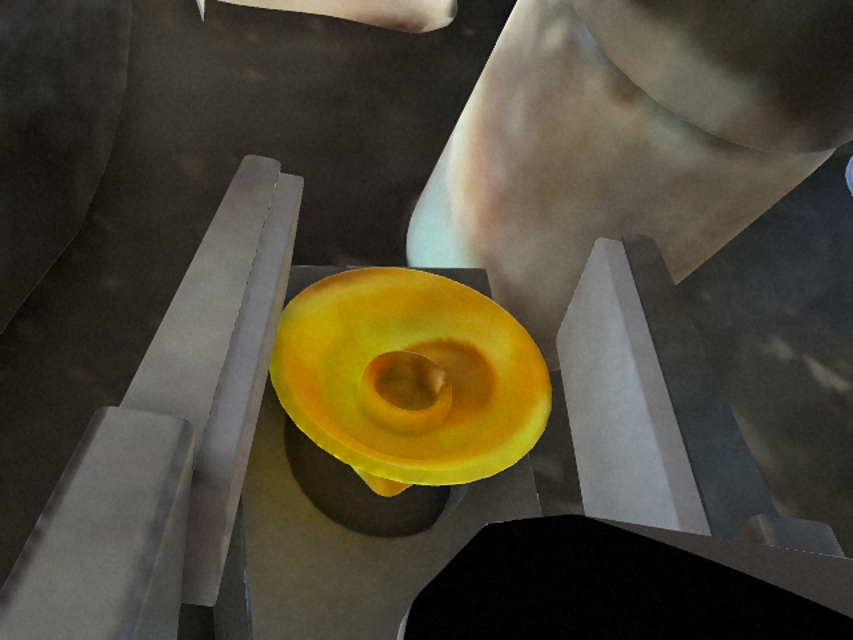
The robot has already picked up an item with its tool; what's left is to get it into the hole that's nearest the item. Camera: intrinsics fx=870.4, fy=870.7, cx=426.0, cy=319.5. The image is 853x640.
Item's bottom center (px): (389, 442)
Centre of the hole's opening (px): (383, 437)
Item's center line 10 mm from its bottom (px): (403, 396)
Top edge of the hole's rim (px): (385, 347)
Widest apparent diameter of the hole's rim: 201 px
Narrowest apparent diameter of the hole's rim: 182 px
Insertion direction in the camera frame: [-0.32, 0.45, 0.83]
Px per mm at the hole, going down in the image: 6.4
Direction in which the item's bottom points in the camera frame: [-0.22, 0.71, 0.67]
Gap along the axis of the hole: 5 mm
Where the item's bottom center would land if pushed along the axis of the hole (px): (379, 453)
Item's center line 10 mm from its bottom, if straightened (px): (411, 417)
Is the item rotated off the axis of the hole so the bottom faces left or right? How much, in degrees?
5° right
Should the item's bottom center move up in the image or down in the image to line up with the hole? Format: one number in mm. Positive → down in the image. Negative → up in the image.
-3
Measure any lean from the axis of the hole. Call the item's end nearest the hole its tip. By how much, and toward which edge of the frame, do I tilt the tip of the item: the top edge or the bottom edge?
18° toward the top edge
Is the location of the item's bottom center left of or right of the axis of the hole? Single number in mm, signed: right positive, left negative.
0
